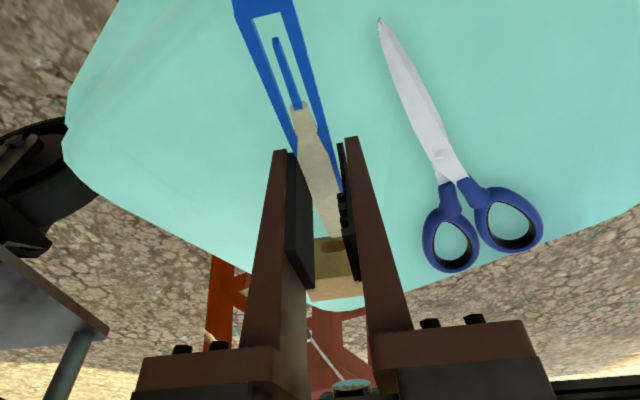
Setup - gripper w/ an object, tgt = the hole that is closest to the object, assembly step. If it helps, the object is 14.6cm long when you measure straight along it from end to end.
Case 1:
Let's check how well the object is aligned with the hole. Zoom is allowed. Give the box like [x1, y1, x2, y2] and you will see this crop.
[290, 180, 390, 280]
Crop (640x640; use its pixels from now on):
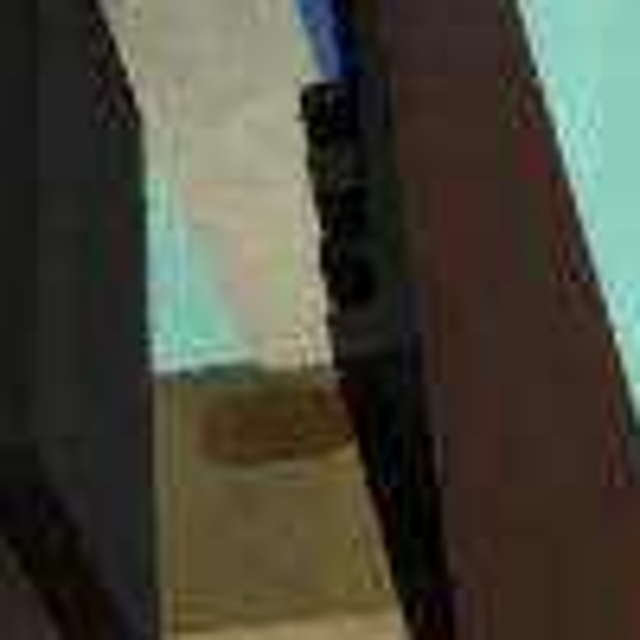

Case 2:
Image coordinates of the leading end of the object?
(331, 342)

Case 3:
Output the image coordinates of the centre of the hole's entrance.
(281, 425)

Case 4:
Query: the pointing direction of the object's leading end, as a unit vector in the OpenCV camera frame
[0.18, 0.43, 0.88]

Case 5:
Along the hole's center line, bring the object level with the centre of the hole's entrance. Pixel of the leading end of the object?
(332, 356)

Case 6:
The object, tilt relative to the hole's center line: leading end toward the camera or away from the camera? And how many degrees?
5° away

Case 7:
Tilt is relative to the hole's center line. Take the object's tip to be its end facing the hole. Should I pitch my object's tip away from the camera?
No.

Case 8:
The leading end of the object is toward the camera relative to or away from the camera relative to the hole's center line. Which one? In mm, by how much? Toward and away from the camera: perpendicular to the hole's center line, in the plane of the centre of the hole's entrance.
5.4 mm away

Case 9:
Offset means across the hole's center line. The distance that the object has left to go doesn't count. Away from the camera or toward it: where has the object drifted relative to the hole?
Away from it

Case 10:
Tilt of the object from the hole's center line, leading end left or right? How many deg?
5° right

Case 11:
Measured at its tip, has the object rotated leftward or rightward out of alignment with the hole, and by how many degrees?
Rightward, 5°

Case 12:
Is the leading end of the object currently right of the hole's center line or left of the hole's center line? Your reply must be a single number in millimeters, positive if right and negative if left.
4.6
